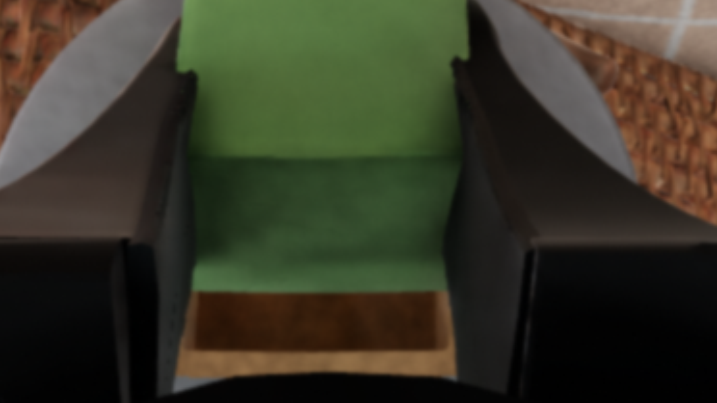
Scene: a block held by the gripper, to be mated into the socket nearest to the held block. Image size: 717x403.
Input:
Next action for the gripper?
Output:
Swing the block's rear end 10° nearer to the camera, pivoting on its leading end. Shift the block 2.2 mm nearer to the camera. Then push it straight in.
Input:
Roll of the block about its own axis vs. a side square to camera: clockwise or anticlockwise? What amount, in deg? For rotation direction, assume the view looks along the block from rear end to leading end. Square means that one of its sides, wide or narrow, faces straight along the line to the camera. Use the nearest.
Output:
clockwise, 1°
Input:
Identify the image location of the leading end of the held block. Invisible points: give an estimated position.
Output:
(325, 179)
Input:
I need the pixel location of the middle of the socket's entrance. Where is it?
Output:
(320, 221)
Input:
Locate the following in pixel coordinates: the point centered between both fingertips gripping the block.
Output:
(325, 90)
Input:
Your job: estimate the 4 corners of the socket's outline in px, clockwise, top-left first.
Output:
(199, 101), (445, 105), (451, 352), (182, 352)
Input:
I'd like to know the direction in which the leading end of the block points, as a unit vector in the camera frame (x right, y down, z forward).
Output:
[-0.07, 0.64, 0.76]
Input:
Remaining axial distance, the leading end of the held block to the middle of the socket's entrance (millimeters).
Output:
10.9 mm
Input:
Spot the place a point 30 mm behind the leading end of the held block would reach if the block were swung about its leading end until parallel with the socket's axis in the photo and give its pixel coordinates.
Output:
(330, 87)
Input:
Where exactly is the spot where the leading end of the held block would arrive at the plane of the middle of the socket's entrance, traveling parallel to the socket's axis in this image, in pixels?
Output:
(324, 206)
